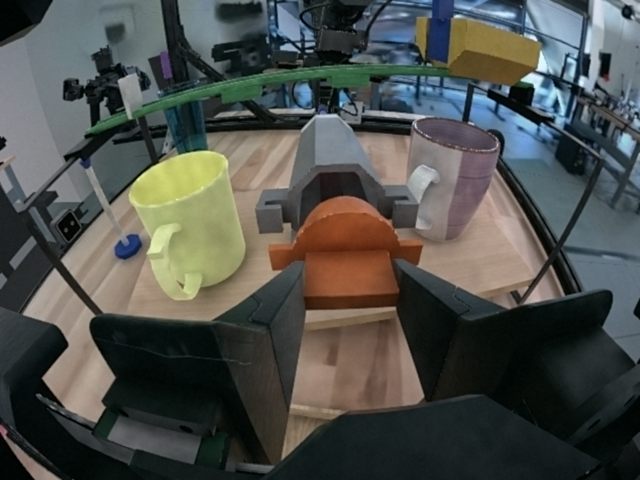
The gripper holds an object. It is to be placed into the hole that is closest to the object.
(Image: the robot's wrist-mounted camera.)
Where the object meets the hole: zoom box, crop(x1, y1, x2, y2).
crop(240, 100, 490, 350)
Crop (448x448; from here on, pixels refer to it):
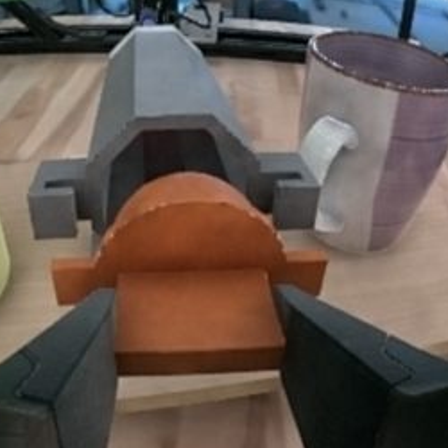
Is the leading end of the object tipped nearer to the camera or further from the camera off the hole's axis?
Nearer
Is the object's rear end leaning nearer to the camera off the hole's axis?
No
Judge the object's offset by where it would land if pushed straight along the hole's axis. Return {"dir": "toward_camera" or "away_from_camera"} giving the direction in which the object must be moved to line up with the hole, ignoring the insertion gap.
{"dir": "toward_camera"}
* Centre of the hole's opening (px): [174, 196]
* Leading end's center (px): [185, 230]
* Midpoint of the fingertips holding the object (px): [194, 312]
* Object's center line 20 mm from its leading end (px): [191, 279]
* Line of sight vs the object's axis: 35°
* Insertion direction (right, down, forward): [-0.01, -0.56, 0.83]
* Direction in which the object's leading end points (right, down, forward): [0.00, -0.60, 0.80]
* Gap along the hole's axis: 9.5 mm
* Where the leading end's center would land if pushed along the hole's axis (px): [182, 213]
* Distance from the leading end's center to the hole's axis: 5.9 mm
